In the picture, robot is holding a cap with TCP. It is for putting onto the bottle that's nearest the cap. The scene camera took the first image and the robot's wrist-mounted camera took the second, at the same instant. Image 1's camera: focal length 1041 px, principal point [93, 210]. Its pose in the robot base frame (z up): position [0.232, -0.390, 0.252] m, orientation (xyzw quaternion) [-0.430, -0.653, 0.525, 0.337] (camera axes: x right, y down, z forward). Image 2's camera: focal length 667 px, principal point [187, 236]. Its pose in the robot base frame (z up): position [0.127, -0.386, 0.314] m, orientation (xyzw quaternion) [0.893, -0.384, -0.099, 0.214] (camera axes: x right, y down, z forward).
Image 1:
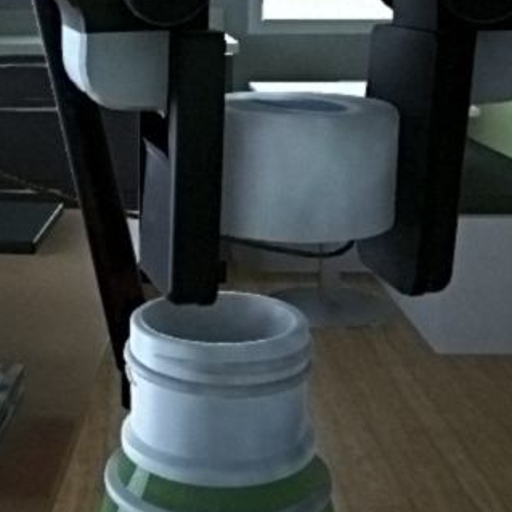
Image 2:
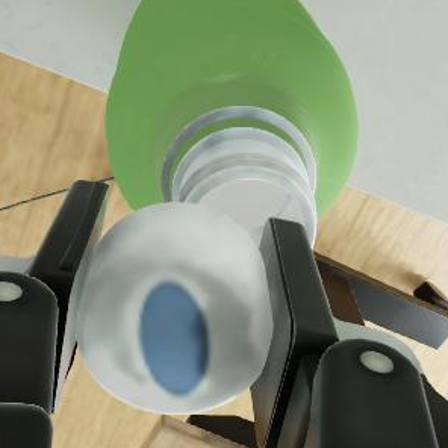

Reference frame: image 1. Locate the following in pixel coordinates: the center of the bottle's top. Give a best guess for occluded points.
[218, 315]
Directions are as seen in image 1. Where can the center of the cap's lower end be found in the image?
[289, 216]
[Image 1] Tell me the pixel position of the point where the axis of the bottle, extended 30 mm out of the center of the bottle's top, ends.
[222, 109]
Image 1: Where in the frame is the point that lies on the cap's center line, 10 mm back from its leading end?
[292, 150]
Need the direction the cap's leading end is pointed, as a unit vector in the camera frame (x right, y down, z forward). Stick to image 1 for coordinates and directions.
[0.00, 0.97, 0.23]
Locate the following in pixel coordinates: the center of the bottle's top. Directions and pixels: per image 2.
[247, 234]
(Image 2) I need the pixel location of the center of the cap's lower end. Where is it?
[177, 282]
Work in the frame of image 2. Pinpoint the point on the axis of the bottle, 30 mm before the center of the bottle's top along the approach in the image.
[261, 329]
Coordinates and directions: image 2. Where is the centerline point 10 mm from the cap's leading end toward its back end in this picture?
[175, 315]
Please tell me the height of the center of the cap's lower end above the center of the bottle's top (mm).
13.2 mm
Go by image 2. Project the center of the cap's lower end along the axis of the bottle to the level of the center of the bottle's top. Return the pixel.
[179, 246]
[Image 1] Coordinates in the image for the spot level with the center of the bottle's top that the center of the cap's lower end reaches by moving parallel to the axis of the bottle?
[286, 301]
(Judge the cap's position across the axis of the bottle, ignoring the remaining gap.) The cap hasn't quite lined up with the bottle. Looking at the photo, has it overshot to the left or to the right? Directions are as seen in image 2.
It has overshot to the left.
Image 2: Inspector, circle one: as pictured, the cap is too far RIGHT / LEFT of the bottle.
Left
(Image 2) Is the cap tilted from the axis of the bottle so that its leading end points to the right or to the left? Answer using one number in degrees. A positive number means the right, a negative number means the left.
0.2
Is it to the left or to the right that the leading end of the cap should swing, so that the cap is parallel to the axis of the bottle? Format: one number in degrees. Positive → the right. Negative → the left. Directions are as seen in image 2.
-0.2
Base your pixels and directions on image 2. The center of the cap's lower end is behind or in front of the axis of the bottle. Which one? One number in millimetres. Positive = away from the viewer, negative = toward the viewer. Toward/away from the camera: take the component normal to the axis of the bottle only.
1.7
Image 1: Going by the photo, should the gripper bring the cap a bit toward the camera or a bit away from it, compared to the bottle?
A bit toward the camera, 8.1 mm.
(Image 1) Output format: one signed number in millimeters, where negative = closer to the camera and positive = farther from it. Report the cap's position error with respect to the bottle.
8.1
